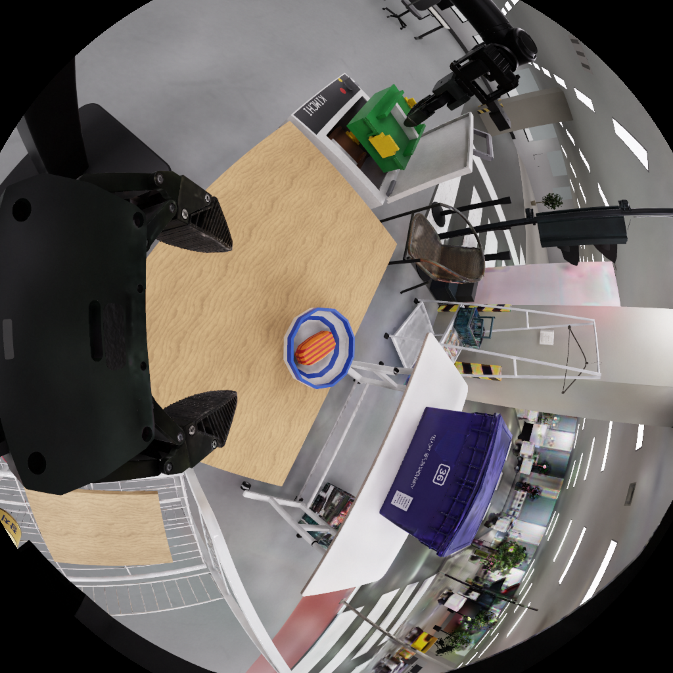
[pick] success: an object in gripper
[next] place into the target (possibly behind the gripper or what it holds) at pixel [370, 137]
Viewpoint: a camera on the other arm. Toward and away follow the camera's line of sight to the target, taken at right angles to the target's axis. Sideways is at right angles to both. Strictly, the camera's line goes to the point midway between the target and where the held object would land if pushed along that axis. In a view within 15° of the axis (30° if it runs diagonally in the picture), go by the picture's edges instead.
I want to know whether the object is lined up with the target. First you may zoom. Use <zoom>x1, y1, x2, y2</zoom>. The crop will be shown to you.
<zoom>300, 70, 480, 250</zoom>
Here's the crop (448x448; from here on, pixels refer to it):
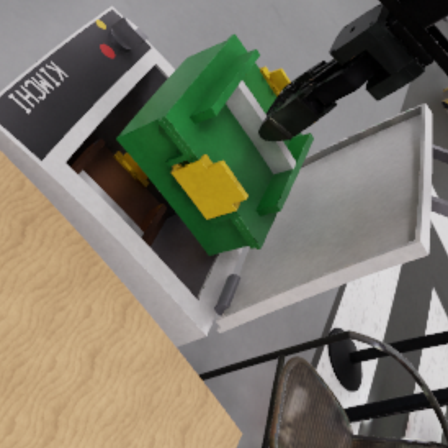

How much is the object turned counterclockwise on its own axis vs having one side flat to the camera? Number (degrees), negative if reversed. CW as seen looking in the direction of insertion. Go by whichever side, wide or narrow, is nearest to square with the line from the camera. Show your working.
Across its leading end, its midline runs from [154, 93] to [237, 203]
Square to the camera, that would run from [166, 86] to [228, 212]
So it's rolled about 20° counterclockwise
So: 20

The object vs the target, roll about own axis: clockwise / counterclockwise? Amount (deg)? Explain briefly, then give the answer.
Across its leading end, its midline runs from [154, 93] to [237, 203]
Matched to the target, that would run from [155, 92] to [236, 204]
So it's rolled about 1° counterclockwise
So: 1 deg counterclockwise

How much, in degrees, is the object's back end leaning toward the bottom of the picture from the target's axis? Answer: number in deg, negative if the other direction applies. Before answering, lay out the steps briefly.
Leading end at [198, 149]
50 mm back along its center line: [239, 134]
If it were straight, that would be at [237, 128]
The difference has a component of 6.2 px toward the bottom of the picture
At about 1.01 px/mm, that's 6.2 / 1.01 = 6.1 mm
Its back end leans asin(6.1 / 50) = 7° that way, so its leading end points toward the top of the picture
So: 7
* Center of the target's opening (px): [176, 167]
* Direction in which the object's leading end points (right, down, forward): [-0.68, -0.17, 0.71]
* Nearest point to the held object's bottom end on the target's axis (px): [192, 158]
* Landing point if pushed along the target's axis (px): [182, 157]
